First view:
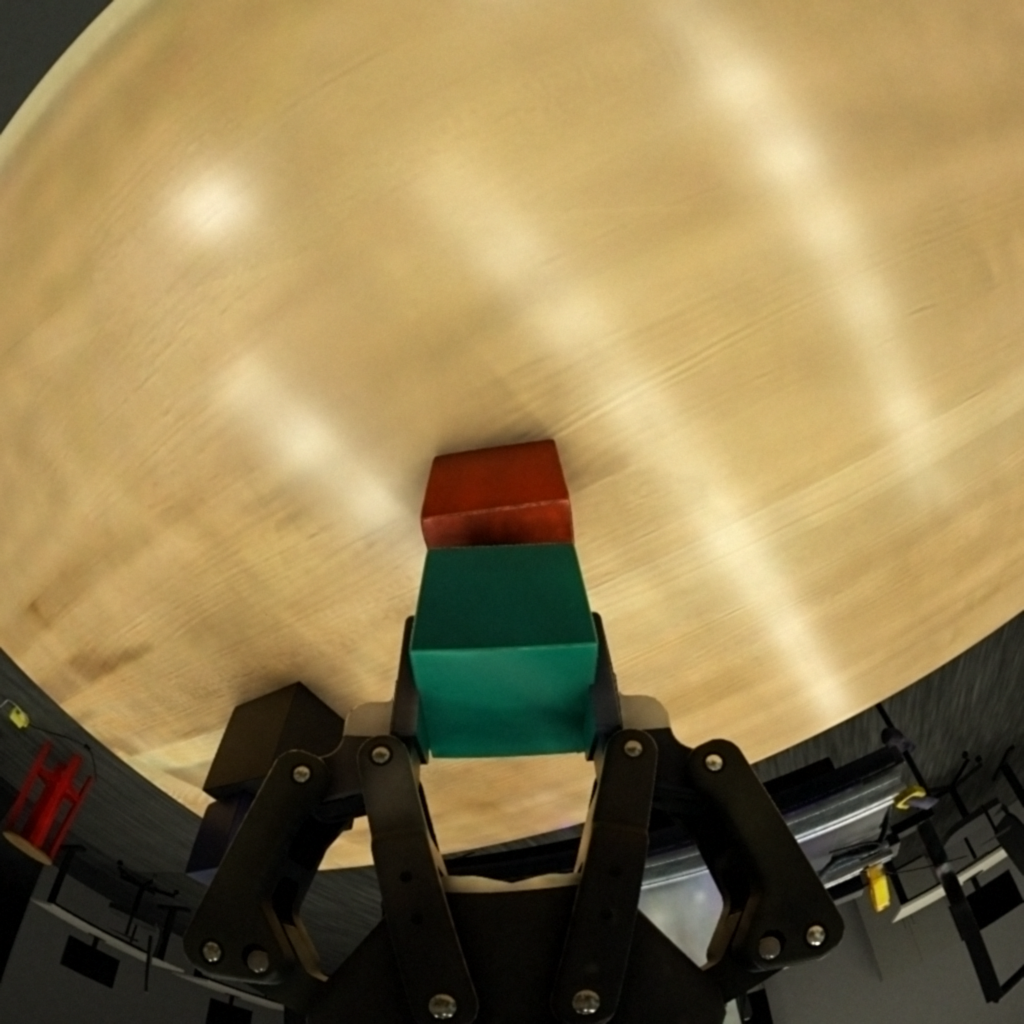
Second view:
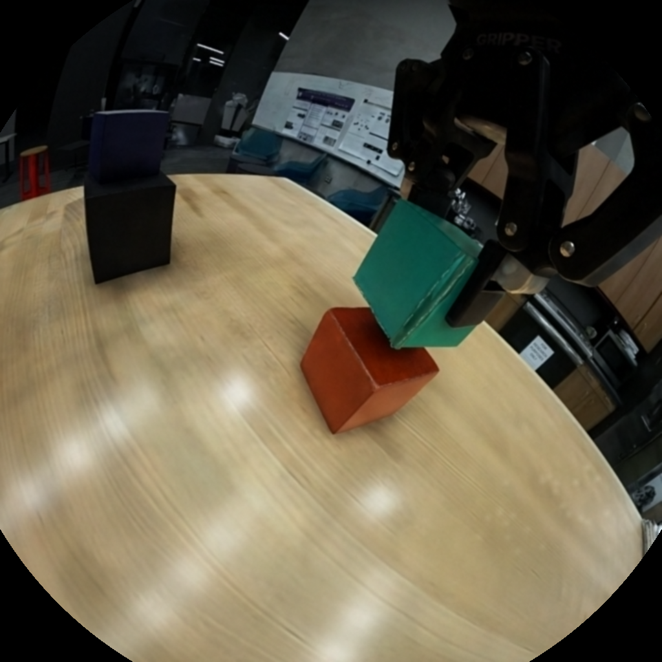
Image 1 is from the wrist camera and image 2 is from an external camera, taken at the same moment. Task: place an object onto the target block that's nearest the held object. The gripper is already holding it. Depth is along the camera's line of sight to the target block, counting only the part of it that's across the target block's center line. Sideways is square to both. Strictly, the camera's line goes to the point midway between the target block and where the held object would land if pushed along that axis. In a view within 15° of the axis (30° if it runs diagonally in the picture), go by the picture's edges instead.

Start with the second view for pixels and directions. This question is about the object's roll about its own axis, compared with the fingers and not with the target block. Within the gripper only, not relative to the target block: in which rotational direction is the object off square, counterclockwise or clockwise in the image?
Counterclockwise
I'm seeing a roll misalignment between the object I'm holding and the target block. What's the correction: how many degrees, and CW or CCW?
6.3° CCW
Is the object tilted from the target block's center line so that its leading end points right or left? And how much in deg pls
1.2° left
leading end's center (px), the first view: (504, 603)
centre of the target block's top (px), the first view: (504, 570)
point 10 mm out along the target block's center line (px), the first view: (505, 588)
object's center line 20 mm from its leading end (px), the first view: (505, 646)
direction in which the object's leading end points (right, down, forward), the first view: [-0.03, -0.49, 0.87]
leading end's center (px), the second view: (405, 313)
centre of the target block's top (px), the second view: (387, 339)
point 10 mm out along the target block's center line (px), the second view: (397, 325)
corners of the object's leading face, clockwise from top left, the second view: (349, 277), (413, 289), (457, 349), (392, 350)
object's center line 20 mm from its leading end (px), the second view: (429, 281)
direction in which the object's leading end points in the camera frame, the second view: [-0.39, 0.68, 0.62]
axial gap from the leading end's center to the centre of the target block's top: 18.0 mm
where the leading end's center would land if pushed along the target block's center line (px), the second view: (387, 338)
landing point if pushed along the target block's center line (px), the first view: (503, 570)
